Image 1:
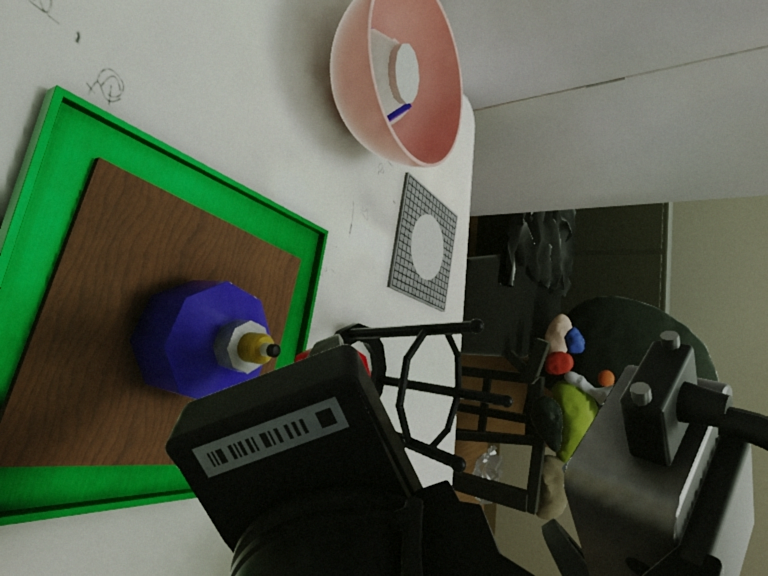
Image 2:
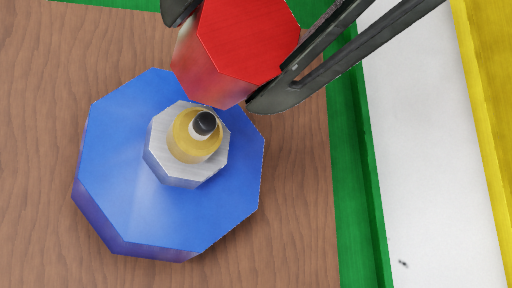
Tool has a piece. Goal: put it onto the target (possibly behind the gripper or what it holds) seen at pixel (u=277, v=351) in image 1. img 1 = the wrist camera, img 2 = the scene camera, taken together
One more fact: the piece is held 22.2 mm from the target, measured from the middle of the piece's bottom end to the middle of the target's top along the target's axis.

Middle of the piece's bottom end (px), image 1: (308, 375)
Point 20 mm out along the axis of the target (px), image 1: (305, 355)
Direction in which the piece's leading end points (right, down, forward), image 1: [-0.83, 0.08, 0.55]
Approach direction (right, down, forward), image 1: [-0.82, -0.02, 0.57]
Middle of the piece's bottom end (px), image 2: (217, 63)
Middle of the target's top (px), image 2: (206, 120)
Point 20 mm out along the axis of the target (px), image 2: (225, 98)
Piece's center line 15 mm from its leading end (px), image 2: (234, 46)
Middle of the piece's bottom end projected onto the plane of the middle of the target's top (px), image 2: (197, 91)
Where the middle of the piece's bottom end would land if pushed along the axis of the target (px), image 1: (276, 369)
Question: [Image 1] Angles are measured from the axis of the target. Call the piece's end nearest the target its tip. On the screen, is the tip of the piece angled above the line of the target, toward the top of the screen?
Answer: No
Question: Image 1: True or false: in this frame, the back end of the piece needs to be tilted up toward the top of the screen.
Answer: False
